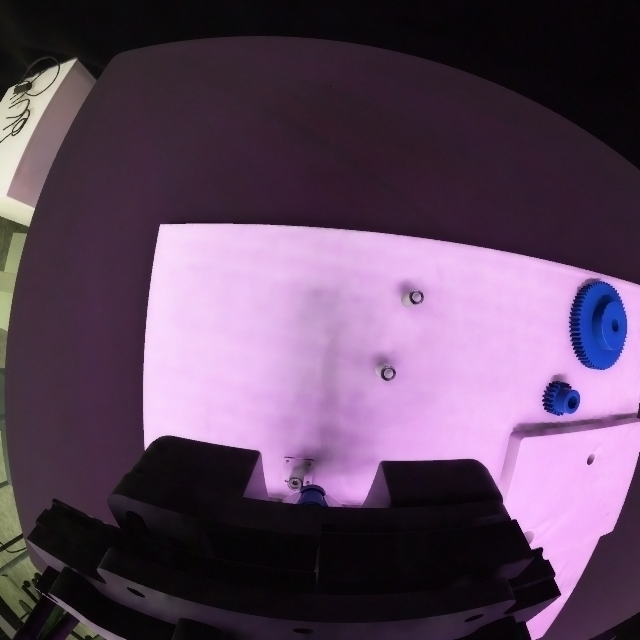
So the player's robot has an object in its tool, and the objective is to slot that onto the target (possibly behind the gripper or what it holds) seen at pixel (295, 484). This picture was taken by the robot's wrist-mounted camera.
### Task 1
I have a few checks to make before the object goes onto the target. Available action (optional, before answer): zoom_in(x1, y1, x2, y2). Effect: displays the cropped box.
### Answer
zoom_in(270, 440, 370, 540)
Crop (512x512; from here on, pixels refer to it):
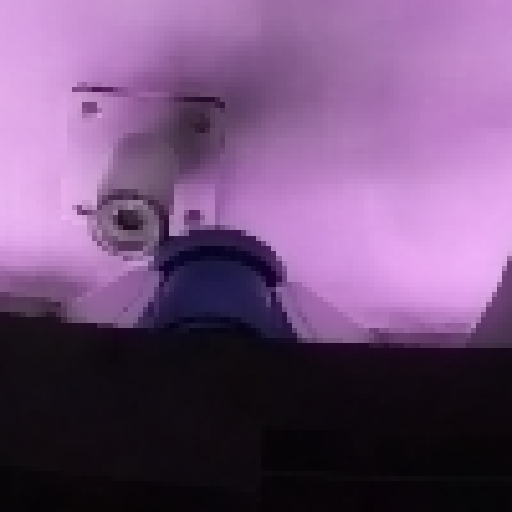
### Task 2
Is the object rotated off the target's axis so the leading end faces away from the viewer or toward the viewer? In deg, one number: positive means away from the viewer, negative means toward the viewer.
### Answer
-7.6
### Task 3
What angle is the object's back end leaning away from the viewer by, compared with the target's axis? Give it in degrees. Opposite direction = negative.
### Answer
7.6
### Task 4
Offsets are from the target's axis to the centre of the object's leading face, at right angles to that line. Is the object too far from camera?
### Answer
Yes
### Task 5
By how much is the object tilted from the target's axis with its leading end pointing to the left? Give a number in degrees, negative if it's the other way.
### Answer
1.5
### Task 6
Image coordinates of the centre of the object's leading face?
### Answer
(217, 278)
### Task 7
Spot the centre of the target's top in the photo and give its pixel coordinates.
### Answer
(128, 227)
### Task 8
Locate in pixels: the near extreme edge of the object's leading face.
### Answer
(227, 225)
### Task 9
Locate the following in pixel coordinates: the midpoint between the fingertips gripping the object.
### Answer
(209, 307)
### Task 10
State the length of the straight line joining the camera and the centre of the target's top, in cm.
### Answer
17.3 cm
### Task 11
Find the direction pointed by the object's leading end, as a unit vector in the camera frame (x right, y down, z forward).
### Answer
[0.02, -0.10, 1.00]
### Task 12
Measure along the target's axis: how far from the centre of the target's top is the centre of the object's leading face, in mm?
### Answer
3.0 mm
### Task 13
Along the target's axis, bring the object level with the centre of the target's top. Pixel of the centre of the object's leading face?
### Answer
(219, 264)
